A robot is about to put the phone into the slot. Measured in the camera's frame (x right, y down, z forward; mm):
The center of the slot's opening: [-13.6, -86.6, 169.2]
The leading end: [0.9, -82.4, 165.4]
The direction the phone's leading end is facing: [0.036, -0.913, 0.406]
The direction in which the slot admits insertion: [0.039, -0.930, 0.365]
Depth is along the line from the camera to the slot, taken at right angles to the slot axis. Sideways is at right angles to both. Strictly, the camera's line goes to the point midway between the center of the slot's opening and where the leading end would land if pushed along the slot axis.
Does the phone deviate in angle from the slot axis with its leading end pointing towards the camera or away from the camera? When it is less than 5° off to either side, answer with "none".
none
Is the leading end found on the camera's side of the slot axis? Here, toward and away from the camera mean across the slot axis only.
yes
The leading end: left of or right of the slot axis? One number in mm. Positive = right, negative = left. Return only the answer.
14.4
